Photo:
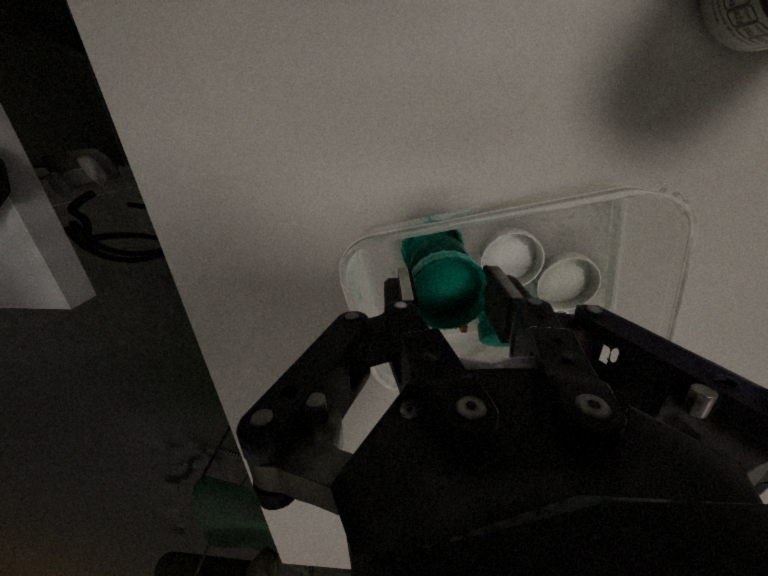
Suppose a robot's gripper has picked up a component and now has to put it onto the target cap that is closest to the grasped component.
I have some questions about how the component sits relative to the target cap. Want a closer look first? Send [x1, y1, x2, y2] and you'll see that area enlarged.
[370, 160, 540, 330]
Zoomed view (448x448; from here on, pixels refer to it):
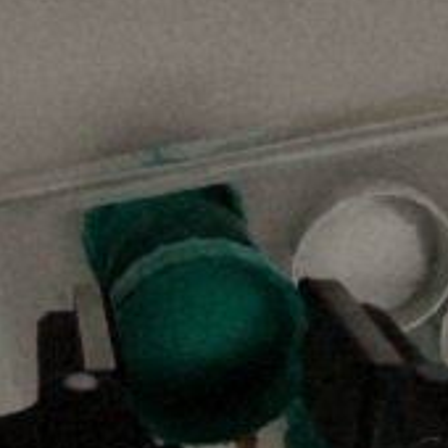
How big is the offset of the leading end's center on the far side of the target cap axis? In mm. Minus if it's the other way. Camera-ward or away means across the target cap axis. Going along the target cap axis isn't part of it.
-7.2
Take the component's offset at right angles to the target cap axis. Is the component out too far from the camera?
No
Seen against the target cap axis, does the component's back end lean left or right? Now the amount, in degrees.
Right, 5 deg
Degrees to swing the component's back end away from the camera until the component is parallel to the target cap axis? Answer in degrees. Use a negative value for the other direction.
0
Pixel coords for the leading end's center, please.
[196, 329]
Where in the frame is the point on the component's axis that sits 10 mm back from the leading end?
[205, 352]
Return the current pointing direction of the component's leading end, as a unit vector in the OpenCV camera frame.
[0.00, -0.45, 0.89]
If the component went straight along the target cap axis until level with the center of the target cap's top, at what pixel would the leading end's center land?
[184, 261]
